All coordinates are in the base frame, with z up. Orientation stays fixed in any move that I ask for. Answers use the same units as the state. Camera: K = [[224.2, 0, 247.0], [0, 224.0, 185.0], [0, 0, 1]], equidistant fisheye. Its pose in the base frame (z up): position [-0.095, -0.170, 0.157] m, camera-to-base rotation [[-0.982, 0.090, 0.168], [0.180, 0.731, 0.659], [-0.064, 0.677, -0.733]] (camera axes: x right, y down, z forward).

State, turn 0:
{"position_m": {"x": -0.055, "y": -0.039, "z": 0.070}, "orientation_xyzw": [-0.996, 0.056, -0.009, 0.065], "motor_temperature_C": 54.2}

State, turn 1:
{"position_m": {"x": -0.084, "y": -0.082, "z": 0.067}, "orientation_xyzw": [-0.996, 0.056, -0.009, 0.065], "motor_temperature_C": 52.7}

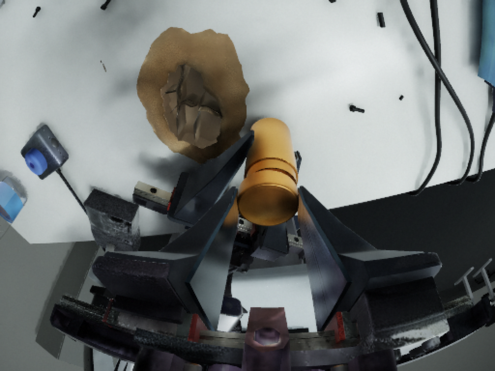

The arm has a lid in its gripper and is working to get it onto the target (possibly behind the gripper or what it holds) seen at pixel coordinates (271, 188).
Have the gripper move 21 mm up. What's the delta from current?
{"x": 0.000, "y": 0.000, "z": 0.021}
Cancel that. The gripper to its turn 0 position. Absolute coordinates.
{"x": -0.055, "y": -0.039, "z": 0.070}
